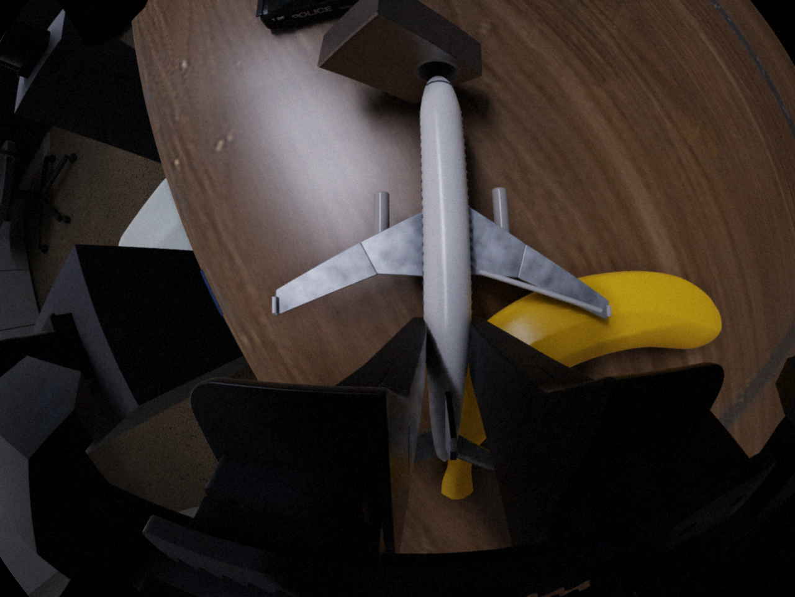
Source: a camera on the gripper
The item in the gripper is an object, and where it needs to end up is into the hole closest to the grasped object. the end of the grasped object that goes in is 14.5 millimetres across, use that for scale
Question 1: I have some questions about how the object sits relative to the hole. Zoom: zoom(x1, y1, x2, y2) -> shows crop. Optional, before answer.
zoom(370, 40, 530, 200)
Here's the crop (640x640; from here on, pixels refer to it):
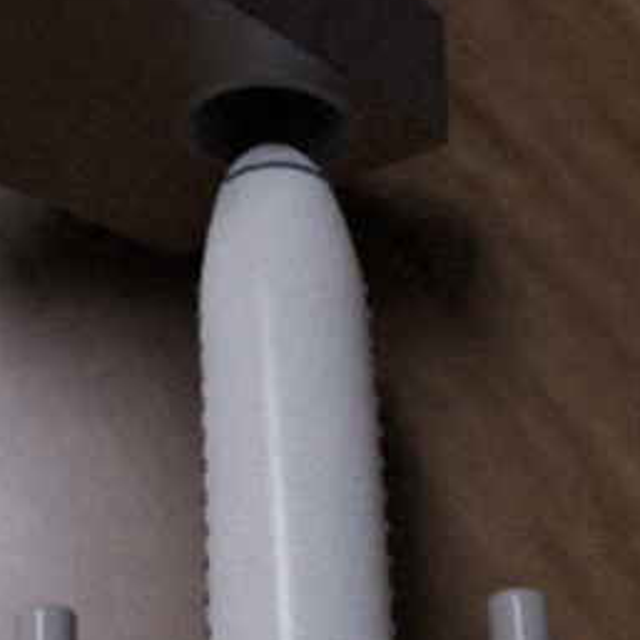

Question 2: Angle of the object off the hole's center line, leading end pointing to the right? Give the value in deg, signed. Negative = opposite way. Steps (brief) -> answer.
Leading end at (271, 151)
50 mm back along its center line: (304, 601)
If it were straight, that would be at (251, 616)
The difference has a component of 50.7 px to the right
At about 11.43 px/mm, that's 50.7 / 11.43 = 4.4 mm
Its rear end leans asin(4.4 / 50) = 5° that way, so its leading end points to the left
Answer: -5

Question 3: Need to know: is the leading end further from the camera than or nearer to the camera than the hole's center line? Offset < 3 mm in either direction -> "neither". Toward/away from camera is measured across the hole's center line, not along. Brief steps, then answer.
Leading end at (271, 151), hole at (270, 130)
Gap along the axis ≈ 2.6 mm
Pushed straight in, it lands at (272, 131)
Its miss has a component of 0.6 px further from the camera
Scale that way ≈ 5.3 px/mm
Offset = 0.6 / 5.3 = 0.1 mm
Answer: neither

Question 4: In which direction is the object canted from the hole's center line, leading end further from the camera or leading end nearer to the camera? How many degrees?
Further, 6°
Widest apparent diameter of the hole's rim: 161 px
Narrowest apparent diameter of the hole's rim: 84 px
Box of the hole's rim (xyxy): [189, 86, 350, 171]
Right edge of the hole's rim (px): (351, 136)
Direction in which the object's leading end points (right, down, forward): [-0.01, -1.00, 0.02]
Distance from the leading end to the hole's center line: 0.2 mm
